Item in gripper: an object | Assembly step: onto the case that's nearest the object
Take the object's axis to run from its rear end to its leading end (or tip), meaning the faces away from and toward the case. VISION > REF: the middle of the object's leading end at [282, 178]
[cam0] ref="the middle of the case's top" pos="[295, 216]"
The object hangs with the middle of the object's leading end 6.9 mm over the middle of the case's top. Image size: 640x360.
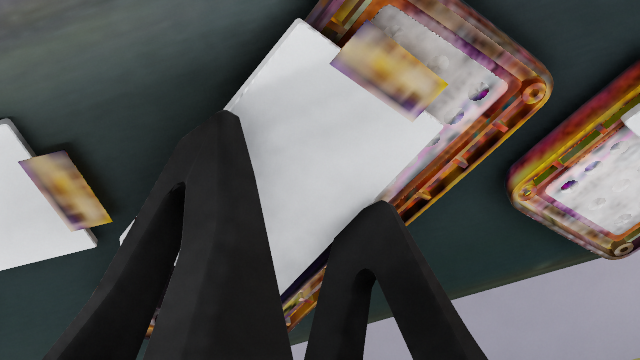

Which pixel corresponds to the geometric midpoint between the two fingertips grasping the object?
[294, 171]
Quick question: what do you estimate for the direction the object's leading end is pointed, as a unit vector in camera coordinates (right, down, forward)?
[-0.28, -0.60, 0.75]
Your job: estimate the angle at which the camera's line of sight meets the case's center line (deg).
48 degrees
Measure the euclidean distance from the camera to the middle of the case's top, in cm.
15.1 cm
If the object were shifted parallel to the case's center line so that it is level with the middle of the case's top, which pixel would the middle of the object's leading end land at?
[279, 156]
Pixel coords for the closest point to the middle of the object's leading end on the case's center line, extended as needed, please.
[298, 238]
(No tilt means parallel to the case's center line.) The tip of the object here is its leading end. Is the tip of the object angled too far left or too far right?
Too far left
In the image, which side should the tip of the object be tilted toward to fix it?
Right
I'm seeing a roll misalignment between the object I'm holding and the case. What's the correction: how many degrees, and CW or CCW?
7° CCW
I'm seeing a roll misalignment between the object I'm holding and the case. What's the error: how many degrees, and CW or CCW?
7° CW
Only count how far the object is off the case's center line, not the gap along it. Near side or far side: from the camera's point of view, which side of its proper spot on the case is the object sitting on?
Near side
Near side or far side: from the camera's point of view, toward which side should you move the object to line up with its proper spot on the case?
Far side
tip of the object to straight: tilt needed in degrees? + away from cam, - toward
-5°
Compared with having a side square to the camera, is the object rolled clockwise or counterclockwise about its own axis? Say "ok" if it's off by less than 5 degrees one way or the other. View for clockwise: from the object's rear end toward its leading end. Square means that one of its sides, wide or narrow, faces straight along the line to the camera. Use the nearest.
counterclockwise
